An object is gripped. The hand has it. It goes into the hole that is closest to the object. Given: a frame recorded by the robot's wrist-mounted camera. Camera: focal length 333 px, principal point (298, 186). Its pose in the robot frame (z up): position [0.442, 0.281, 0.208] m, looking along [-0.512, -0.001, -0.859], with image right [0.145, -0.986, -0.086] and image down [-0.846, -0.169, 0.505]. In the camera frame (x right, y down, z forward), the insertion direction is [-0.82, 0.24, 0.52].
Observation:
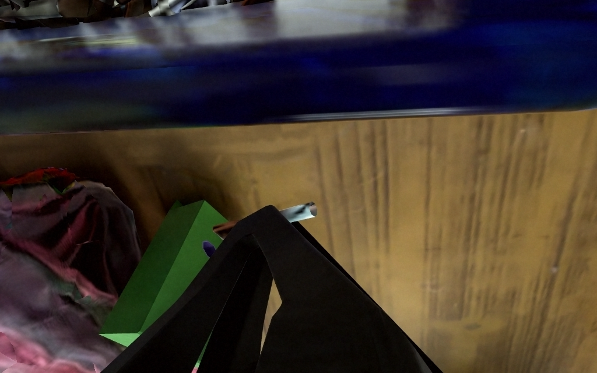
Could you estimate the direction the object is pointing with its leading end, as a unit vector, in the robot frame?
[-0.59, 0.77, -0.23]
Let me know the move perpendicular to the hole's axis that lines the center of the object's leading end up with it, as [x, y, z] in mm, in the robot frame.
[-5.1, -3.6, 0.8]
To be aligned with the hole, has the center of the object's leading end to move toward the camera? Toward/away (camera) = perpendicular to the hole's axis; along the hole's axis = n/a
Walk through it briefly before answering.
Leading end at (216, 234), hole at (210, 250)
Gap along the axis ≈ 7.7 mm
Pushed straight in, it lands at (202, 237)
Its miss has a component of 6.1 px toward the camera
Scale that way ≈ 2.05 px/mm
Offset = 6.1 / 2.05 = 3.0 mm
Answer: No
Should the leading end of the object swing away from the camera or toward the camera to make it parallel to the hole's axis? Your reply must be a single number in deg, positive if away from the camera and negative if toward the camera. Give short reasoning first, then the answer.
Leading end at (216, 234)
30 mm back along its center line: (282, 217)
If it were straight, that would be at (281, 219)
The difference has a component of 0.6 px away from the camera
At about 1.81 px/mm, that's 0.6 / 1.81 = 0.3 mm
Its rear end leans asin(0.3 / 30) = 1° that way, so its leading end points toward the camera
Answer: 1
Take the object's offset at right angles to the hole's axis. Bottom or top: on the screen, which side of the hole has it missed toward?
top
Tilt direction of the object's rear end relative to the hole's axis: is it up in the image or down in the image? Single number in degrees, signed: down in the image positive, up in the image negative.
-1
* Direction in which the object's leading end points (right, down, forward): [-0.83, 0.25, 0.50]
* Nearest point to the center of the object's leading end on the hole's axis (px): (224, 247)
